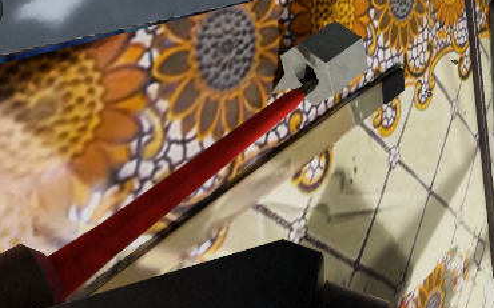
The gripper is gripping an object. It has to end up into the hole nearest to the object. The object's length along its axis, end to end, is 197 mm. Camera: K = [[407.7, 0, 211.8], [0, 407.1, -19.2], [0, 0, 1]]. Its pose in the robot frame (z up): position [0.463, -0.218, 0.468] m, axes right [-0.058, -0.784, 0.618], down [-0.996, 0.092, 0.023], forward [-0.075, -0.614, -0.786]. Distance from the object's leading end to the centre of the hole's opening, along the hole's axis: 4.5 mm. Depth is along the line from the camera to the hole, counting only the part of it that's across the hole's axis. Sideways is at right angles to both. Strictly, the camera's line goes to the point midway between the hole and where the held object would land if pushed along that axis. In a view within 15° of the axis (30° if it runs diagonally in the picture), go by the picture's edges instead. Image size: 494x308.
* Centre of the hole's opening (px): [305, 74]
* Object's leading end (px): [318, 79]
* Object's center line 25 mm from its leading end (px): [281, 105]
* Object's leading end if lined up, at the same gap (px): [298, 79]
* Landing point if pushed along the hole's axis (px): [325, 74]
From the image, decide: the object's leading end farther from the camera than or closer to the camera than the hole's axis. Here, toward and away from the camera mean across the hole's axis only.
Closer
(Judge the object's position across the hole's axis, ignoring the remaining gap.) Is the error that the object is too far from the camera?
No
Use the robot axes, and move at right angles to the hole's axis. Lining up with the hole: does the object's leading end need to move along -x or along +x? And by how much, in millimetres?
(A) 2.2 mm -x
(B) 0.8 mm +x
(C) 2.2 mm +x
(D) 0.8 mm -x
A
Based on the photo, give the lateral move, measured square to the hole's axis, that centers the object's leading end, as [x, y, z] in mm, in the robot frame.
[-2.2, -0.5, -10.3]
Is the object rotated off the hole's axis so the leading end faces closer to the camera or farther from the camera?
Farther
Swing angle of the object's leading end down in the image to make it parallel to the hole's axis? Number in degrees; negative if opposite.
-1
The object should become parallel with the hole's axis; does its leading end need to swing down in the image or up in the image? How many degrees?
1 degree up
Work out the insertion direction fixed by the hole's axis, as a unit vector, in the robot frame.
[0.21, -0.98, 0.00]
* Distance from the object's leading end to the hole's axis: 10.6 mm
